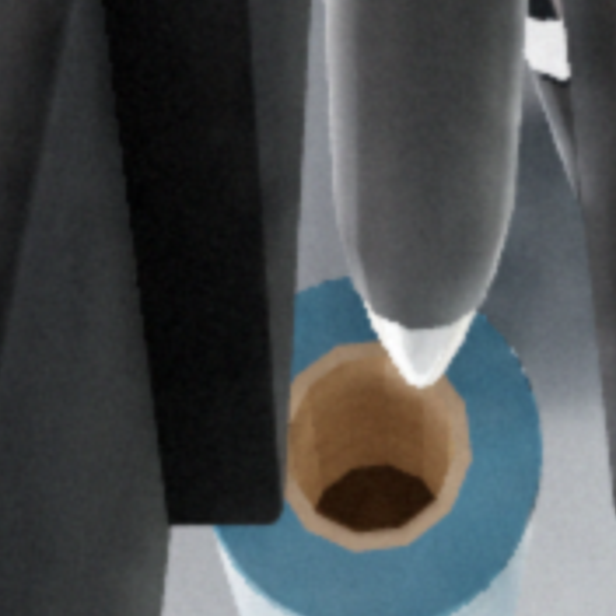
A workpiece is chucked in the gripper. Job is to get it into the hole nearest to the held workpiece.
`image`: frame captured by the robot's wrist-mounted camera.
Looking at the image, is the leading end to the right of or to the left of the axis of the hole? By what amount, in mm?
Right, 4 mm

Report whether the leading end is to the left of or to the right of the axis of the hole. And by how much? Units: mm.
Right, 4 mm

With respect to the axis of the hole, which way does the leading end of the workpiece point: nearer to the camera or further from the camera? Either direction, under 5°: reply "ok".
Nearer

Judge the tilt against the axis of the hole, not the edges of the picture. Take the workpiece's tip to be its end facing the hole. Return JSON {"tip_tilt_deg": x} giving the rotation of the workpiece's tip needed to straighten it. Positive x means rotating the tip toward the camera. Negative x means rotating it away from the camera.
{"tip_tilt_deg": -10}
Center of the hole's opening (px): (371, 442)
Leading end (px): (421, 372)
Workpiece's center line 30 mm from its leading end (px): (424, 113)
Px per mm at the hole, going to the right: 13.5
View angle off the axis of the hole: 16°
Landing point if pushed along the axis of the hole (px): (420, 441)
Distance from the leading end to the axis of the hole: 4 mm
